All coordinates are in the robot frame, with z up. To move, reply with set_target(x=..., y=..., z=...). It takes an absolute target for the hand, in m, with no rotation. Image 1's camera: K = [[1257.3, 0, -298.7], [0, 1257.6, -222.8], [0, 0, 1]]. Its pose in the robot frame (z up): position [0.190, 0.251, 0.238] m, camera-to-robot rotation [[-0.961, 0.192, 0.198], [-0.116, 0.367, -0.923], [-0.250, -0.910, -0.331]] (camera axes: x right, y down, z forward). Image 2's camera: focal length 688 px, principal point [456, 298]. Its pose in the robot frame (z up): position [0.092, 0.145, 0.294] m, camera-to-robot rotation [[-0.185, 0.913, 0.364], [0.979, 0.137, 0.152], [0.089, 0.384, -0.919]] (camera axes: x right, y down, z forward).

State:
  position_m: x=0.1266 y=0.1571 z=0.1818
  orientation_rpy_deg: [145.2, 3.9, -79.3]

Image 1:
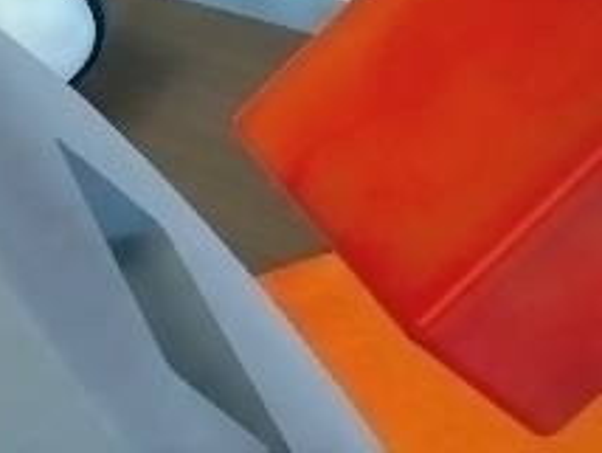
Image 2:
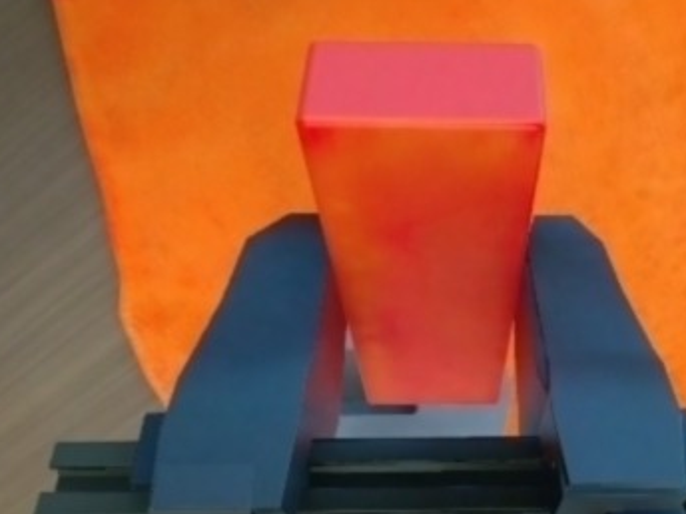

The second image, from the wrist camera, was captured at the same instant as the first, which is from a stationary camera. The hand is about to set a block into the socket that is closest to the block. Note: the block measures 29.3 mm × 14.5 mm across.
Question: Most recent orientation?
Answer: [145.2, 3.9, -79.3]
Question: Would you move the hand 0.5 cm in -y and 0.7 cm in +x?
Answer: set_target(x=0.1336, y=0.1521, z=0.1818)
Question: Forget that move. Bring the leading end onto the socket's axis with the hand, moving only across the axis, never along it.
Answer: set_target(x=0.1250, y=0.1366, z=0.1745)
